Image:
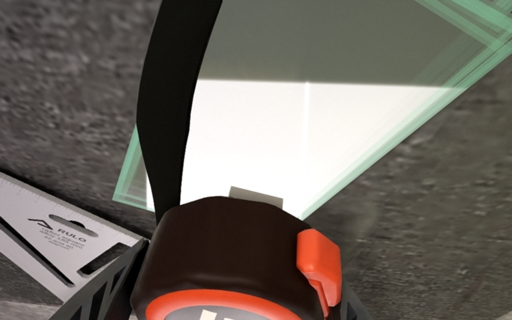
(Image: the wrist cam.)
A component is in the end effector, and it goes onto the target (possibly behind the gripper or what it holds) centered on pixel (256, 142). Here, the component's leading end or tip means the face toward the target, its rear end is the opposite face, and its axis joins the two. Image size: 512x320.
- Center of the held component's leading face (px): (211, 174)
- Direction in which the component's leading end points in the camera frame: [0.10, -0.70, 0.71]
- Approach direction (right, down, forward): [0.09, -0.78, 0.62]

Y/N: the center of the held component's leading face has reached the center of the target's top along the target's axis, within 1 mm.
No
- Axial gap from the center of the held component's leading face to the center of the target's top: 22.7 mm
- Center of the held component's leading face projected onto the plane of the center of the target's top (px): (221, 124)
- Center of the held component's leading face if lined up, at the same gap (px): (250, 192)
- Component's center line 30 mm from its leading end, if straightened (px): (193, 262)

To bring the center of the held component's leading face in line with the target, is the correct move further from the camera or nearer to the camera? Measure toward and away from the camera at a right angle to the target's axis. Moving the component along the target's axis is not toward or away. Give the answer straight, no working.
Further

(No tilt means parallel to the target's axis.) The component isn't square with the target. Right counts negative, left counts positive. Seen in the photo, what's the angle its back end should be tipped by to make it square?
-2°

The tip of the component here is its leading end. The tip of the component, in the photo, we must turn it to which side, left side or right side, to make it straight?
left

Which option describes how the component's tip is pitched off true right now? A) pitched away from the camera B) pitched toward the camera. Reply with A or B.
A
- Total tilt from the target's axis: 7 deg
